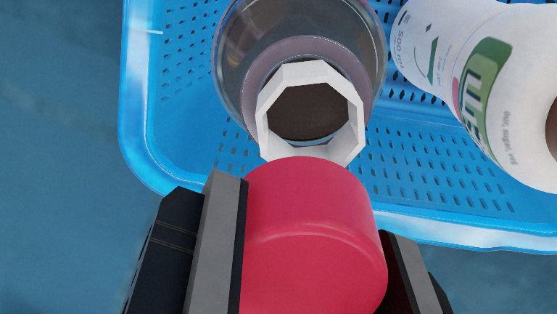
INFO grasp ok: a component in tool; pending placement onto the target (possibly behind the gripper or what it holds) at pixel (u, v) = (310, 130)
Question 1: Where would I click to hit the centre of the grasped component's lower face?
(298,216)
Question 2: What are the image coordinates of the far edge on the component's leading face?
(305,268)
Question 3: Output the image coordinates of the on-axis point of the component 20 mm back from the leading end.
(303,290)
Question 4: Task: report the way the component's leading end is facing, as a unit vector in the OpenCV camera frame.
[-0.01, -0.54, 0.84]
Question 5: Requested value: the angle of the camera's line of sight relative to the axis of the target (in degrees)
19°
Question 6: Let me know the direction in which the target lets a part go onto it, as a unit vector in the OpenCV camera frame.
[0.00, -0.37, 0.93]
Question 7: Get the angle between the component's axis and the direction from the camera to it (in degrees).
40°
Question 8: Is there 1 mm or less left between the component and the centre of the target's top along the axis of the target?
No
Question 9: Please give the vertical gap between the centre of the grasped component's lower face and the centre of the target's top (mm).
10.5 mm
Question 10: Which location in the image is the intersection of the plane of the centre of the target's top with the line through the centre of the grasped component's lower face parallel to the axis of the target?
(297,194)
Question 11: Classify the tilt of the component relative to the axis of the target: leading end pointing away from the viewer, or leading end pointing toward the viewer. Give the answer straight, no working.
Toward
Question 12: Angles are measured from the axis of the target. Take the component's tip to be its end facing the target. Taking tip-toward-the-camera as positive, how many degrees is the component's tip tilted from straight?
12 degrees
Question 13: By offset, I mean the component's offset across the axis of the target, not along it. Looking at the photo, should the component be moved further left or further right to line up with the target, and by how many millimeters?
Further right, 4.6 mm
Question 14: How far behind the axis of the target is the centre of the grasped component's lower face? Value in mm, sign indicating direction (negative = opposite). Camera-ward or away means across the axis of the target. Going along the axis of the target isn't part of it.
14.9
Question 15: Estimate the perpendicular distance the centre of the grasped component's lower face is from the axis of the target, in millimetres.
15.6 mm
